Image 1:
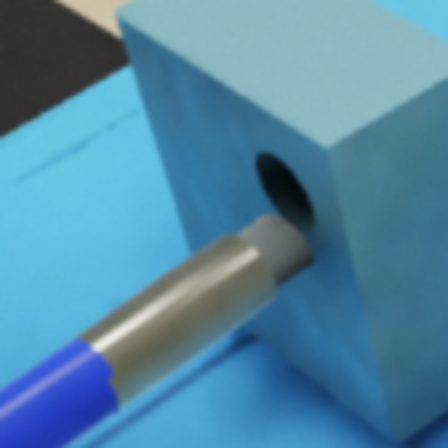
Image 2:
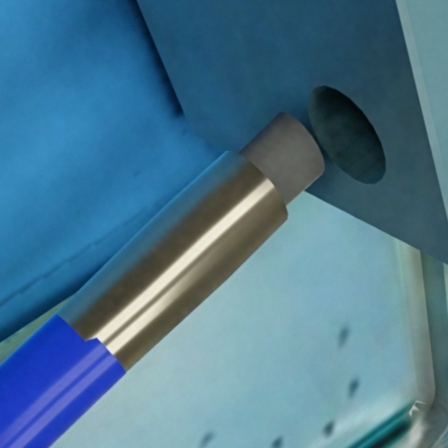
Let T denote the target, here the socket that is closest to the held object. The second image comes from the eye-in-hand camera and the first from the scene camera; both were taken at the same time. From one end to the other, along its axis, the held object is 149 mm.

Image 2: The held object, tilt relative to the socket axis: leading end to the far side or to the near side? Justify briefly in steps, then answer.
If it were straight, the held object would be seen about 66° from end-on
It's seen about 69° from end-on
Its back end leans 69 - 66 = 3° to the far side, so its leading end points to the near side
Answer: near side

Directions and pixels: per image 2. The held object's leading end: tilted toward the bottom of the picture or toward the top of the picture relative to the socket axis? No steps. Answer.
up

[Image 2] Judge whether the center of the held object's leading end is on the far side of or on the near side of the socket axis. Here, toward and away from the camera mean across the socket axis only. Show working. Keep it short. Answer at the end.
Image 2: leading end at [300, 143], socket at [345, 136]
Image 1: leading end at [288, 239], socket at [285, 192]
Let g be the gap along the axis, d the offset away from image 2's camera, and s the offset downward in image 2
s ≈ -1.9 mm
In image 2 it looks 3.7 mm out along the axis: 0.9 g + 0.44 d + 0.01 s = 3.7
In image 1 it looks 4.5 mm across the axis (down is positive): 1.0 d = 4.5
Solving: g = 1.9 mm, d = 4.5 mm
Answer: far side

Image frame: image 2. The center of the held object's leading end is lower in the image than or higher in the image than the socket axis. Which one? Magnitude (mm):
higher, 1.9 mm

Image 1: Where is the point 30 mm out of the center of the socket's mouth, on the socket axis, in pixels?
[52, 331]

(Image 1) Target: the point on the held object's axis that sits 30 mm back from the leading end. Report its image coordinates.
[74, 390]

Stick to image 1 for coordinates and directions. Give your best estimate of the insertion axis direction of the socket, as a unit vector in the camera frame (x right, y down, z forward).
[0.76, -0.52, 0.40]

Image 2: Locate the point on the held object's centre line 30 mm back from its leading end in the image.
[70, 362]

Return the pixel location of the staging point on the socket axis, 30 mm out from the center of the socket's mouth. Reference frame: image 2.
[83, 335]

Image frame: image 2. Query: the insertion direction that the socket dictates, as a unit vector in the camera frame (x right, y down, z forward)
[0.79, -0.59, 0.14]

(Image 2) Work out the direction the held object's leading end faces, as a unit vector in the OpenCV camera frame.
[0.73, -0.68, 0.08]

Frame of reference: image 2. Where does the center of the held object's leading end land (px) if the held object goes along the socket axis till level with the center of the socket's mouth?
[315, 132]

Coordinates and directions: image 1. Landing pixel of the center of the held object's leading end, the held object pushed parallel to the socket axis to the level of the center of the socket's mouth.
[301, 231]

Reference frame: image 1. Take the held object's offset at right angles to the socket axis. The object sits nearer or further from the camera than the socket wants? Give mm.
Further, 2.0 mm.
